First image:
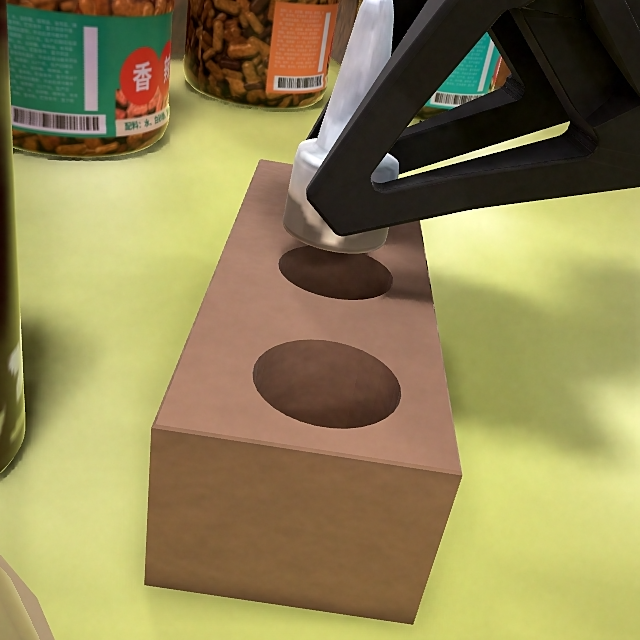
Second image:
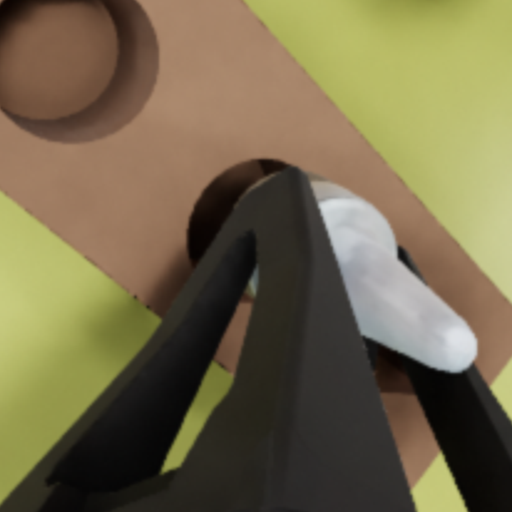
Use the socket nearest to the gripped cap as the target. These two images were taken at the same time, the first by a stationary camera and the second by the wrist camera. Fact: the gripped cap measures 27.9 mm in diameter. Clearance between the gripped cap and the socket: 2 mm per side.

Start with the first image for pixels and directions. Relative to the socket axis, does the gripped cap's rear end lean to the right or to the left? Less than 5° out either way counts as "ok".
ok

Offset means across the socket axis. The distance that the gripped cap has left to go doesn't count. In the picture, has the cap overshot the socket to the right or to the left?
It has overshot to the left.

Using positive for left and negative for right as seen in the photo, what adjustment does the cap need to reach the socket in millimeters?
-2.4 mm
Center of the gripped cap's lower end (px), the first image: (334, 231)
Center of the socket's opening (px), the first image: (336, 270)
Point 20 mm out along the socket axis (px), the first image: (348, 203)
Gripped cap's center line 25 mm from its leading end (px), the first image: (352, 139)
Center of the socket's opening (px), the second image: (258, 231)
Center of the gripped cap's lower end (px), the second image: (287, 235)
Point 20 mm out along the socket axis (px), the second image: (299, 258)
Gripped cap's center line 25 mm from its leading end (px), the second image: (347, 276)
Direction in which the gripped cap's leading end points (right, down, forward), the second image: [-0.47, -0.20, 0.86]
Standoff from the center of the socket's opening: 11.7 mm
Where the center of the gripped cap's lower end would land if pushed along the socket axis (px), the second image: (264, 221)
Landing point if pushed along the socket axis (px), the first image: (327, 270)
